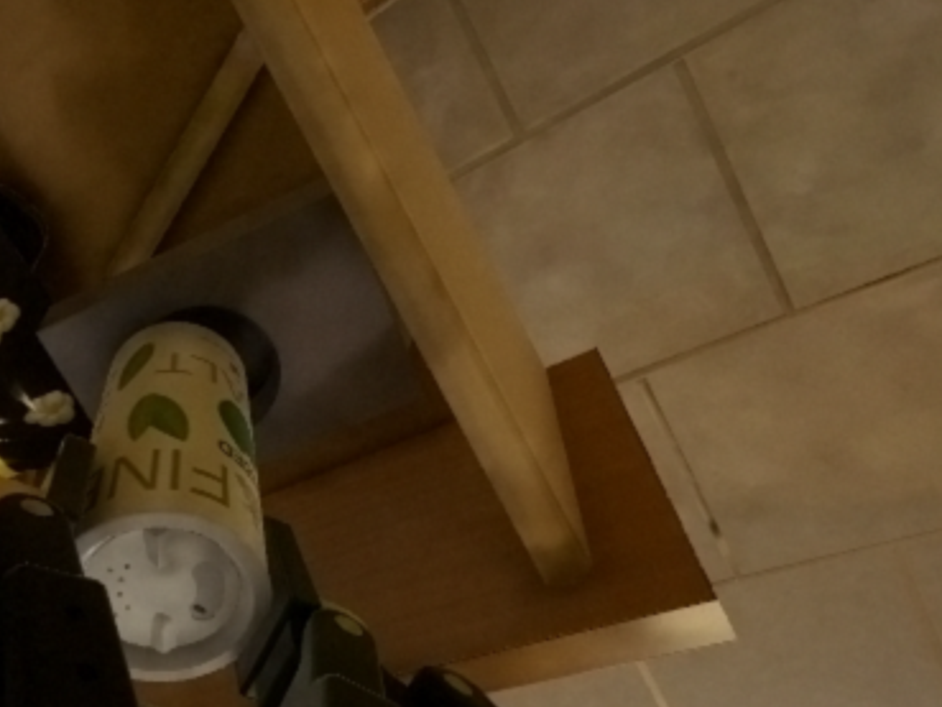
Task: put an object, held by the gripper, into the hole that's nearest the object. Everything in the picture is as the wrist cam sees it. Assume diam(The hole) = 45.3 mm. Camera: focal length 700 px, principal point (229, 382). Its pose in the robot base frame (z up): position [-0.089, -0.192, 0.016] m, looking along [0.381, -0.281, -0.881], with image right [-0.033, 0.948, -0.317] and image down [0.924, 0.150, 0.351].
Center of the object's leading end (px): (178, 382)
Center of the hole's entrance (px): (205, 377)
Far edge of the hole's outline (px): (204, 443)
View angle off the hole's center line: 24.8 deg
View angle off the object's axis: 26.0 deg
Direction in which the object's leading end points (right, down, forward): [-0.03, -0.44, 0.90]
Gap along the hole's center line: 1 mm
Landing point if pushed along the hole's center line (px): (178, 381)
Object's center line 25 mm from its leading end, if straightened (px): (176, 422)

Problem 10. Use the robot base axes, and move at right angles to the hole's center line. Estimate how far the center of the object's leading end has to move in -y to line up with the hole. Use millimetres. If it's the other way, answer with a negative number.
-8

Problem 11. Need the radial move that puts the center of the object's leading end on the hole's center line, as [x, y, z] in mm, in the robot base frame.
[-1.3, 7.6, -2.9]

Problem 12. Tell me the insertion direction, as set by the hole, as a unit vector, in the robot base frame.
[-0.05, -0.36, -0.93]

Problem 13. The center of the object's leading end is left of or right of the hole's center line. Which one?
Left

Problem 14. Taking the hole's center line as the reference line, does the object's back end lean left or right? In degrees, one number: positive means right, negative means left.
-0.9

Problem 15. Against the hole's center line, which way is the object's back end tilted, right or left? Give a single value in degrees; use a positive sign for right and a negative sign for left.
-0.9
